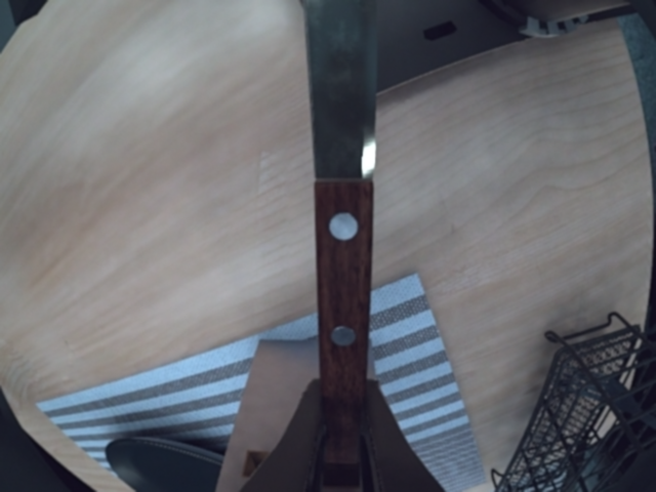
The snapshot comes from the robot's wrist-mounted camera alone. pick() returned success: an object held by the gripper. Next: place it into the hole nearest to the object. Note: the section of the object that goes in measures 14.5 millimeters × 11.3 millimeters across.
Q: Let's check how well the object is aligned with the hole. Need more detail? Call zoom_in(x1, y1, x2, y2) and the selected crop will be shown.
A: zoom_in(250, 312, 430, 492)
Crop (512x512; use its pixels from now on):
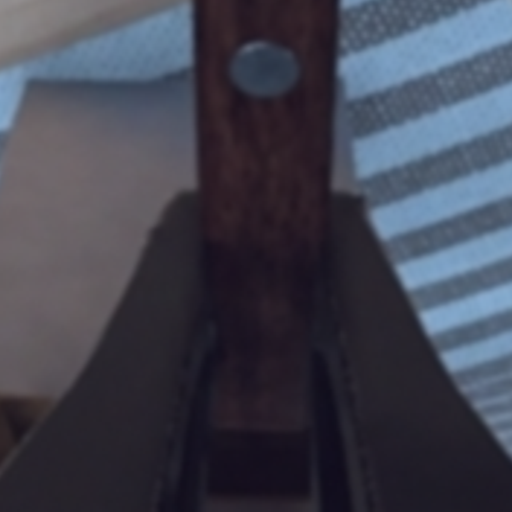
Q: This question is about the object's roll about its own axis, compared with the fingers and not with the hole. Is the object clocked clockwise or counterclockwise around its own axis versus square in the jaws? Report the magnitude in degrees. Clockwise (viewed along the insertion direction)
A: clockwise, 2°
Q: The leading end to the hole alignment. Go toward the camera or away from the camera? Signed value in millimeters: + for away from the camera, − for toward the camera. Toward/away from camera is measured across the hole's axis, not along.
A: -2.7
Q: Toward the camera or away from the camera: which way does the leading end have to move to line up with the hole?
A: toward
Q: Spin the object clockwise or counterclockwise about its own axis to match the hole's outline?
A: counterclockwise
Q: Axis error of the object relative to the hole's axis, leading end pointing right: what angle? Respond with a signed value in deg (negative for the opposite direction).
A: -1
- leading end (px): [261, 401]
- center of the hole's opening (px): [262, 443]
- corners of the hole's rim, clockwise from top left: [190, 393], [334, 391], [340, 493], [184, 495]
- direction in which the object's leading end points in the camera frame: [0.02, 0.92, 0.40]
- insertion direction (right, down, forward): [0.04, 0.92, 0.40]
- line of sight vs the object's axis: 30°
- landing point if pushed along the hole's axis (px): [261, 426]
